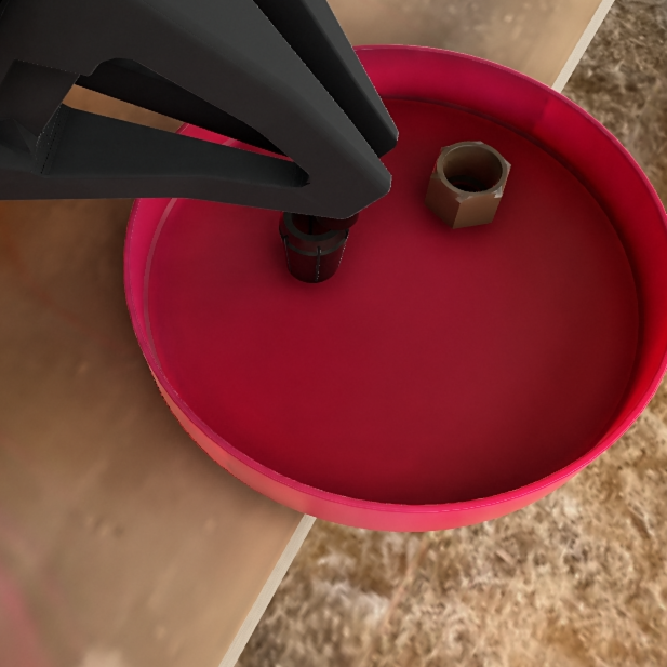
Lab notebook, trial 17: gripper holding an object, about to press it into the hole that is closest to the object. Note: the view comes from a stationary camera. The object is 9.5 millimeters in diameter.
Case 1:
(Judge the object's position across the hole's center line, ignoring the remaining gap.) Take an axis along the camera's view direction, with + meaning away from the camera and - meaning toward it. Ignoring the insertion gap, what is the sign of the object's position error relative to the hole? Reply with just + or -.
-
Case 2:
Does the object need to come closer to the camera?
No.
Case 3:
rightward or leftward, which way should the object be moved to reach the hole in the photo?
leftward
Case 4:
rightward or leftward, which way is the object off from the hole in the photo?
rightward
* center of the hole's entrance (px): (314, 215)
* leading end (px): (337, 212)
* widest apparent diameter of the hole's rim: 47 px
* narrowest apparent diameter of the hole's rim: 38 px
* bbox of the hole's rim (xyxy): [291, 196, 337, 234]
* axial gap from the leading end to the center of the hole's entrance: 3 mm
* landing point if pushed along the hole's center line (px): (336, 221)
